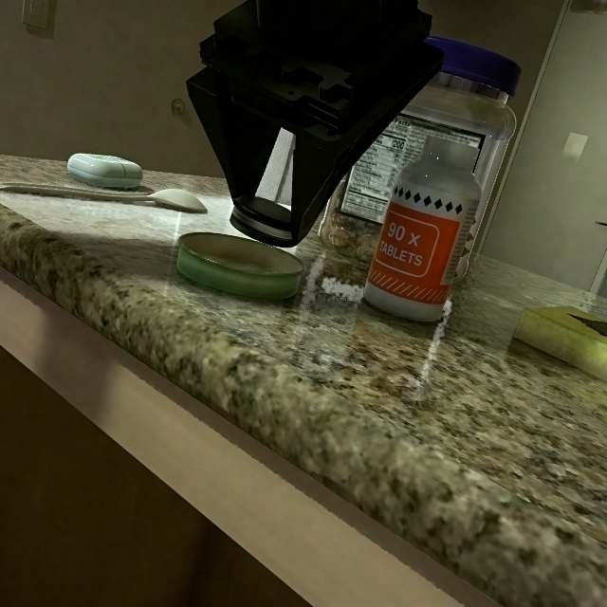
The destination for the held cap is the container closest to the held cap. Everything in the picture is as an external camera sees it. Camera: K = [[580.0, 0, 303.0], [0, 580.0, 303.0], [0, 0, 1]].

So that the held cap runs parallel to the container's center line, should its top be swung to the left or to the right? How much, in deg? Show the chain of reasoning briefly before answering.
Bottom at [262, 232]
10 mm back along its center line: [268, 216]
If it were straight, that would be at [266, 215]
The difference has a component of 2.3 px to the right
At about 1.77 px/mm, that's 2.3 / 1.77 = 1.3 mm
Its top leans asin(1.3 / 10) = 7° that way, so its bottom points to the left
Answer: Left, 7°
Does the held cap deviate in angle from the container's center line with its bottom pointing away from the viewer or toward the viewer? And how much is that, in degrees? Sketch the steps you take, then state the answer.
If it were straight, the held cap would be seen about 79° from end-on
It's seen about 74° from end-on
Its top leans 79 - 74 = 5° toward the viewer, so its bottom points away from the viewer
Answer: Away, 5°
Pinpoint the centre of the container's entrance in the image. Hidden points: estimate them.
[243, 251]
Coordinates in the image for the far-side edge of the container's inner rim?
[247, 238]
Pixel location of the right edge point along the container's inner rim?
[302, 265]
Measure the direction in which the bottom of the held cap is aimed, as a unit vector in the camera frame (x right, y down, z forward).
[-0.37, 0.86, 0.36]
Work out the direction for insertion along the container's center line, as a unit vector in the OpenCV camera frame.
[-0.24, 0.92, 0.29]
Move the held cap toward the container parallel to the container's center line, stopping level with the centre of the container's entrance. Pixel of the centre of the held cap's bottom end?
[257, 252]
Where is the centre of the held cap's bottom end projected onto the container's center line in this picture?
[248, 230]
